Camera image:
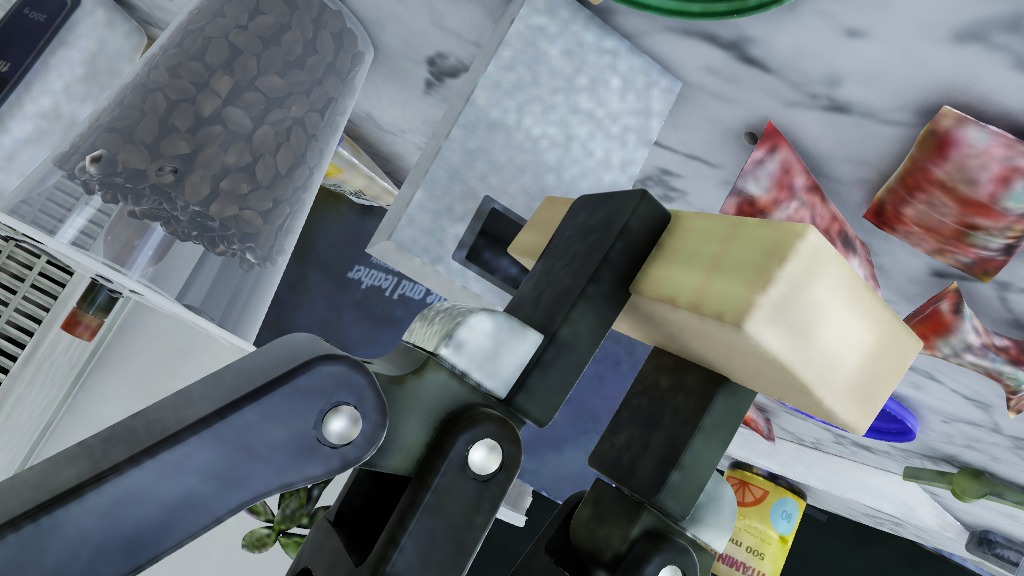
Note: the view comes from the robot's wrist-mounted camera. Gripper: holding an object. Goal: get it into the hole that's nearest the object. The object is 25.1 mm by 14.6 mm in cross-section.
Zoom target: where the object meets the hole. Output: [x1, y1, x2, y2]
[360, 0, 920, 560]
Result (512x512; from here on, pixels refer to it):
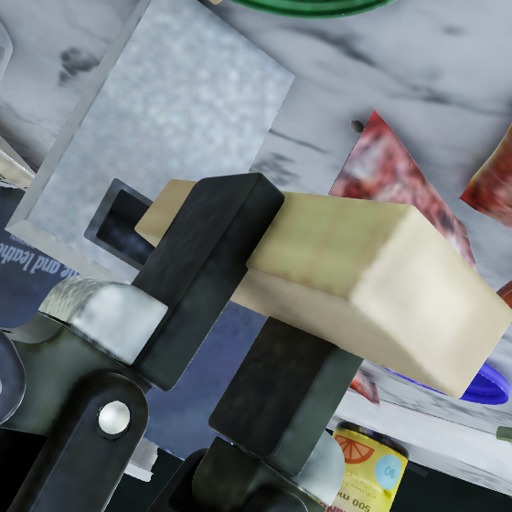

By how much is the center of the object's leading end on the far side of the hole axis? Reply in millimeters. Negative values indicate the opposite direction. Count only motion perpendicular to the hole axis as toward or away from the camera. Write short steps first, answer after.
Leading end at [190, 236], hole at [146, 236]
Gap along the axis ≈ 34.4 mm
Pushed straight in, it lands at [136, 246]
Its miss has a component of 11.7 px to the near side
Scale that way ≈ 3.32 px/mm
Offset = 11.7 / 3.32 = 3.5 mm
Answer: -3.5

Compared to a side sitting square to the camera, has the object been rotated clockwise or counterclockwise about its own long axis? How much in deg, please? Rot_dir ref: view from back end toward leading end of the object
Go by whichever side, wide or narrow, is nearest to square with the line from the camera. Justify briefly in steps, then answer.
Across its leading end, its midline runs from [171, 261] to [208, 211]
Square to the camera, that would run from [181, 266] to [199, 205]
So it's rolled about 22° clockwise
Answer: 22° clockwise

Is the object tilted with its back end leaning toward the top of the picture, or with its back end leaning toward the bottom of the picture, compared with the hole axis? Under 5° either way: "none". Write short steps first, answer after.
Leading end at [190, 236]
50 mm back along its center line: [319, 273]
If it were straight, that would be at [324, 211]
The difference has a component of 59.4 px toward the bottom of the picture
At about 6.11 px/mm, that's 59.4 / 6.11 = 9.7 mm
Its back end leans asin(9.7 / 50) = 11° that way, so its leading end points toward the top of the picture
Answer: down

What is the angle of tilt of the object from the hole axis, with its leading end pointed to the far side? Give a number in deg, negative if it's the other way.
3

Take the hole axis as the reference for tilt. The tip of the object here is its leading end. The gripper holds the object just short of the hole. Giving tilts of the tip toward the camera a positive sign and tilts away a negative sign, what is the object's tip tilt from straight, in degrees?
-3°

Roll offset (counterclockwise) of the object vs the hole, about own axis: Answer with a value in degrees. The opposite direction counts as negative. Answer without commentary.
-6

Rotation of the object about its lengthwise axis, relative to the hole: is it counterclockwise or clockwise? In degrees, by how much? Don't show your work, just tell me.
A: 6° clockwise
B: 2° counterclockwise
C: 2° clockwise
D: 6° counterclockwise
A
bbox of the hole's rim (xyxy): [95, 188, 195, 282]
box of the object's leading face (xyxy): [132, 177, 244, 292]
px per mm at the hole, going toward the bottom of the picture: 3.6
